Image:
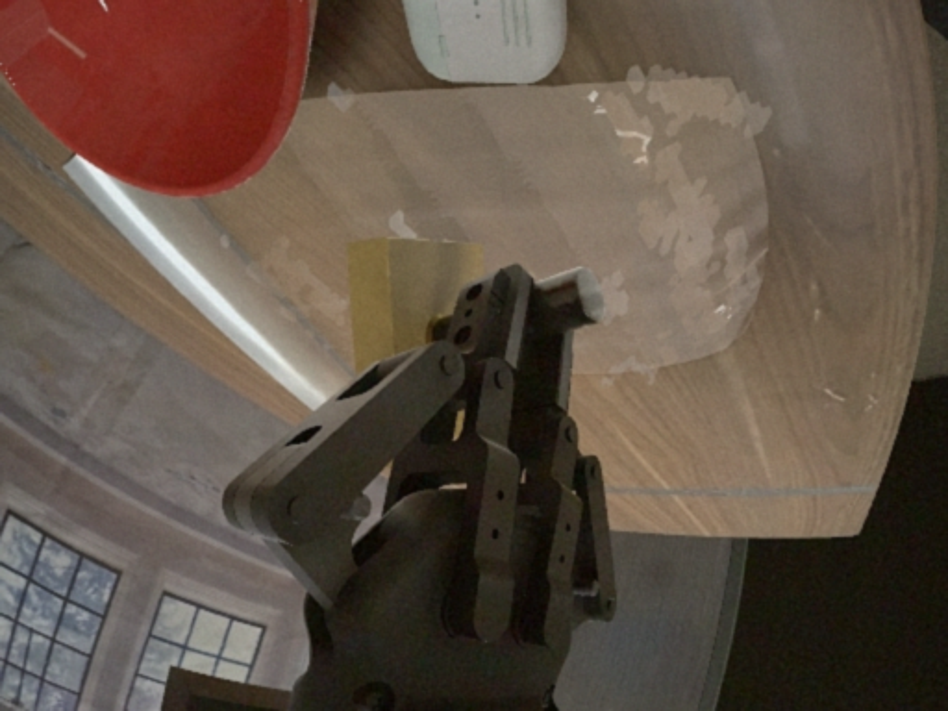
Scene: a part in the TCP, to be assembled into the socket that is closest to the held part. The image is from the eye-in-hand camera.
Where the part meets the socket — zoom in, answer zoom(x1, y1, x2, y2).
zoom(380, 200, 660, 480)
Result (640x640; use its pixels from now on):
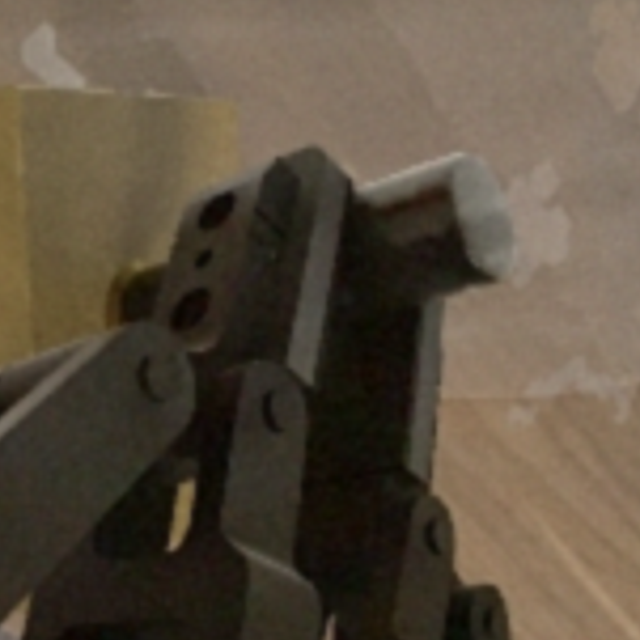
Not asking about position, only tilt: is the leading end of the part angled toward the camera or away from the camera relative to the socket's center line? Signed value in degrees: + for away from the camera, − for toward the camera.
11.9
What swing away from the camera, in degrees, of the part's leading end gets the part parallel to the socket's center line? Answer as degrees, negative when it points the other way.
-11.9
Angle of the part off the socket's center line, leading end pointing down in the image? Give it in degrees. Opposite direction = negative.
14.4
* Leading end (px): (157,321)
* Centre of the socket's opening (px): (137,320)
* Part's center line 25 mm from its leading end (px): (274,283)
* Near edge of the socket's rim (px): (103,319)
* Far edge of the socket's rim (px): (168,320)
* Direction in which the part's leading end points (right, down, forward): [-0.74, 0.21, 0.63]
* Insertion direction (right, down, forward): [-0.88, -0.04, 0.48]
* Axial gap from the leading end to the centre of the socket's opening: 4.0 mm
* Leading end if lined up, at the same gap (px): (158,320)
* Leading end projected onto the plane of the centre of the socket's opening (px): (136,320)
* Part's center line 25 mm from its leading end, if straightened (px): (294,324)
